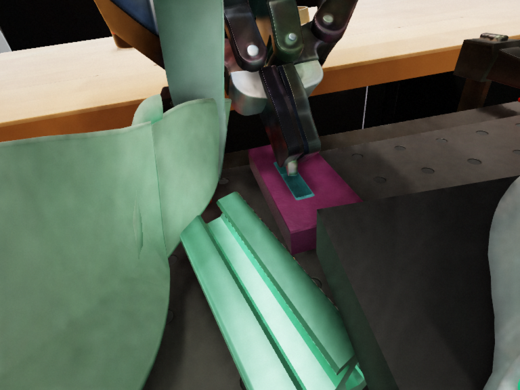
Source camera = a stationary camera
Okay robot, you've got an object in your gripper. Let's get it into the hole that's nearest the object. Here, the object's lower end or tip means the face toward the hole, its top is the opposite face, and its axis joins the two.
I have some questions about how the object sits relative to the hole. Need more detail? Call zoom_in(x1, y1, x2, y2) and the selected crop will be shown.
zoom_in(240, 120, 340, 220)
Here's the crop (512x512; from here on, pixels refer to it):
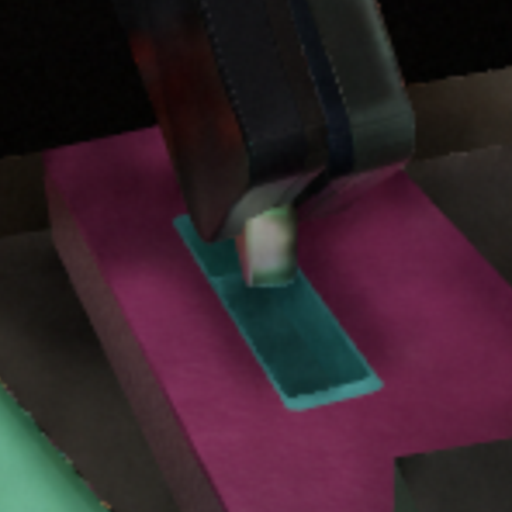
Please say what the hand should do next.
Swing the object's top 2 degrees to the left and 3 degrees further from the camera, pivoting on its lower end. Roll it 12 degrees anticlockwise, as seen from its top. Move the object 7 mm nearer to the camera. Then slide it straight in.
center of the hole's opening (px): (267, 295)
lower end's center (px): (253, 218)
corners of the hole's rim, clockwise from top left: (179, 225), (251, 209), (372, 378), (287, 399)
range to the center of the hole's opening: 13.8 cm
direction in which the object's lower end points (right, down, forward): [0.07, 0.77, 0.63]
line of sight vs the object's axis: 57 degrees
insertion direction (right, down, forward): [0.11, 0.80, 0.59]
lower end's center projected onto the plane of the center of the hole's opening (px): (255, 257)
